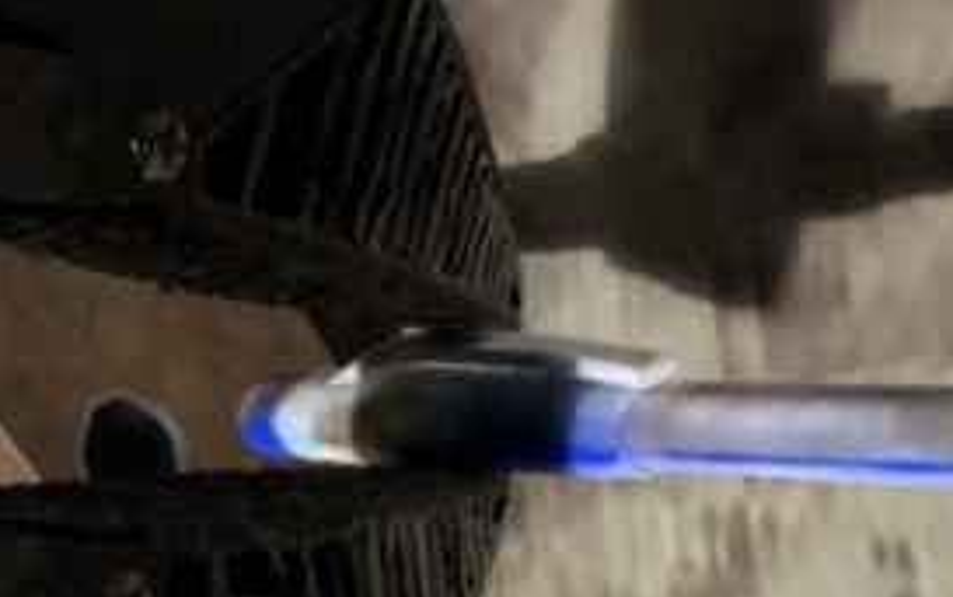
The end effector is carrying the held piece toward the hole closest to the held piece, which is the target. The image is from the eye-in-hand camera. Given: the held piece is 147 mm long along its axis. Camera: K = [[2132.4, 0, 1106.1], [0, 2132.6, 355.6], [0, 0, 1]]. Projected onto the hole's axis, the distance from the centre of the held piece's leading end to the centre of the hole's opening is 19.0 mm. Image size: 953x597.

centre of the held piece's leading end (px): [270, 411]
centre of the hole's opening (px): [133, 451]
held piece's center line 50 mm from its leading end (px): [586, 425]
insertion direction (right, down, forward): [-0.82, 0.25, 0.51]
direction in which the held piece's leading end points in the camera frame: [-0.79, -0.01, 0.61]
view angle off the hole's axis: 36 degrees
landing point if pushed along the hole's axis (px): [158, 454]

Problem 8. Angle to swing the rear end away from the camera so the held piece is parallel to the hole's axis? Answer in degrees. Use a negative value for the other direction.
11

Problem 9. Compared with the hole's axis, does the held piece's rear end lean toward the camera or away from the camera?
toward

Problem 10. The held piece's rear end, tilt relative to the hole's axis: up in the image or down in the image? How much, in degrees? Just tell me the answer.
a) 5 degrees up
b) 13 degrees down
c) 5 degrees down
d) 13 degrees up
b

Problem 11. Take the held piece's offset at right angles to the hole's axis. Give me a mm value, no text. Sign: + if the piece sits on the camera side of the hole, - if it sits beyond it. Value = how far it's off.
-2.6

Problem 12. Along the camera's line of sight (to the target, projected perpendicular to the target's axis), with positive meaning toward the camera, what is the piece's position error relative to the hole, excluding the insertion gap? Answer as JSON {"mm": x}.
{"mm": -2.6}
